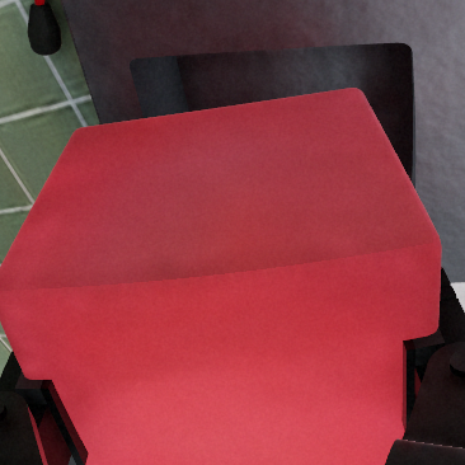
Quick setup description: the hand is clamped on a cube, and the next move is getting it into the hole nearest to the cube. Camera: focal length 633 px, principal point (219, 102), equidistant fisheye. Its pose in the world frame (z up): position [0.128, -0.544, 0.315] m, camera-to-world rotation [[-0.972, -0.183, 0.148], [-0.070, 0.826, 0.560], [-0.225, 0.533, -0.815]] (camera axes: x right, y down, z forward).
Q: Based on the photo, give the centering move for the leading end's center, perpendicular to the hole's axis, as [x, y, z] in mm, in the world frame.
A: [-8.2, -2.4, 0.0]

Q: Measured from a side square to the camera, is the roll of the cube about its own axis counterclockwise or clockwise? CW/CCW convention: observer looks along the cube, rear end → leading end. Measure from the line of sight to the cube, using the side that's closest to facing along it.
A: Counterclockwise

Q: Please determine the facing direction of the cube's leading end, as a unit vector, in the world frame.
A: [0.19, 0.20, -0.96]

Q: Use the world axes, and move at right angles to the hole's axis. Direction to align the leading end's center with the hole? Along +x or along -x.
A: -x

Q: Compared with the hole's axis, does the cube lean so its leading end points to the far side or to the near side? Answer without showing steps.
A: Far side

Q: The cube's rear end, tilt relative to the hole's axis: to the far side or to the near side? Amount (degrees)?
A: 13° to the near side

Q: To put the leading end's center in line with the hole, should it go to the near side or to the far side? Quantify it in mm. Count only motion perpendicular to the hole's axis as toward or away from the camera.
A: 3 mm to the near side
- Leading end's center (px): (235, 225)
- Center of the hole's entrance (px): (281, 165)
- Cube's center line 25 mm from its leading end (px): (236, 284)
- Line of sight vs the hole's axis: 39°
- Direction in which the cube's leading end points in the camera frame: [0.02, -0.38, 0.93]
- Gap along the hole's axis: 26 mm
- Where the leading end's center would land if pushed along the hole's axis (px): (253, 166)
